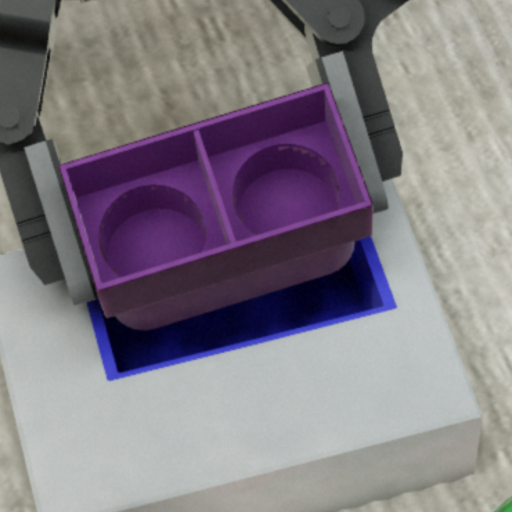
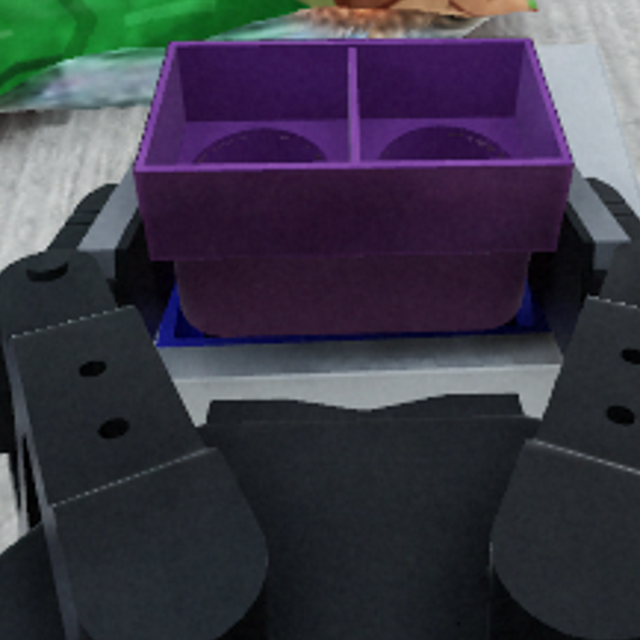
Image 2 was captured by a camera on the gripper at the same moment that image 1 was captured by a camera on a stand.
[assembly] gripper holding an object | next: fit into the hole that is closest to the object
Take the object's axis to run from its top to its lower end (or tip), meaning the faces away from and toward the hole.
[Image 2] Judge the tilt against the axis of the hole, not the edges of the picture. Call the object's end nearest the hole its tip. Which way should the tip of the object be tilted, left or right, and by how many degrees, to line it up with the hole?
Right, 5.3 degrees
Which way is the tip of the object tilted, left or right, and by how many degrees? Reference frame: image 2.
Left, 5.3 degrees
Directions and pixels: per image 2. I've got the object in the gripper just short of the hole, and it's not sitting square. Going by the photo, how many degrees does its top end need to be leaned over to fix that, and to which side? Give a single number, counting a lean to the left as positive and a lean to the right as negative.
5.3°
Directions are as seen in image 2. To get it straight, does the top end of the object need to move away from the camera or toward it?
Toward
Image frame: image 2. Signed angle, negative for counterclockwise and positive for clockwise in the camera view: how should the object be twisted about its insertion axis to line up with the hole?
1.7°
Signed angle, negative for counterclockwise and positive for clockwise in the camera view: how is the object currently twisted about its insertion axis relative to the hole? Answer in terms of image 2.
-1.7°
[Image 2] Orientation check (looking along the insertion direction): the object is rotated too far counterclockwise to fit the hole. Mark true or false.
True
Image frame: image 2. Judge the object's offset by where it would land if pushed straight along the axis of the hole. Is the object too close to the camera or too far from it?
Too close
